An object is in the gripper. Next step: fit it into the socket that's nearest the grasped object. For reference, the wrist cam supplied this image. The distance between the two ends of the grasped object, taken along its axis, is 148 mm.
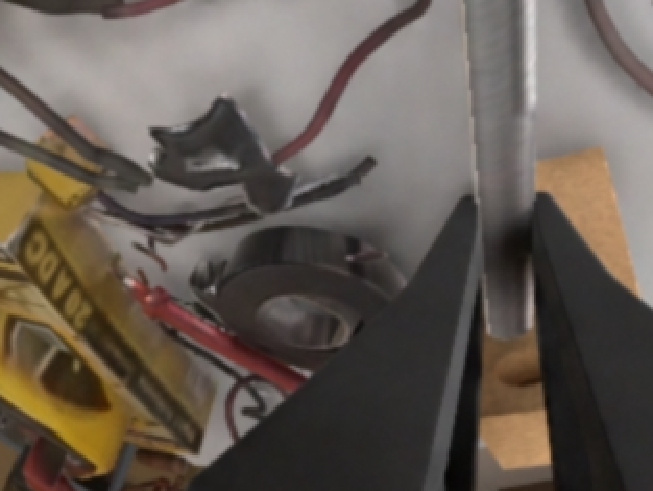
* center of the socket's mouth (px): [526, 367]
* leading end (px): [508, 332]
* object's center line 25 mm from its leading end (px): [506, 274]
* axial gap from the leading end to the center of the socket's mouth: 3 mm
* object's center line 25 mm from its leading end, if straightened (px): [481, 268]
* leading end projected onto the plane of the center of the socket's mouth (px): [510, 338]
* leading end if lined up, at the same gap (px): [523, 362]

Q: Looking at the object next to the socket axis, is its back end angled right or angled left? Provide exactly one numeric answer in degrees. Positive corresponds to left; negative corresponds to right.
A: -10

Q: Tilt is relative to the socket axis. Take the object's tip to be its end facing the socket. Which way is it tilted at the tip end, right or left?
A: left

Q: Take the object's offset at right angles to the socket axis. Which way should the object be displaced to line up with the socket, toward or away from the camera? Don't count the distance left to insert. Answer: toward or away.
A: toward

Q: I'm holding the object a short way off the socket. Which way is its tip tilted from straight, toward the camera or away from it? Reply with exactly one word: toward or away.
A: away

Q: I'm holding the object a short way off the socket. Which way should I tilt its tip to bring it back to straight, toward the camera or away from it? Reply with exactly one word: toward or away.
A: toward
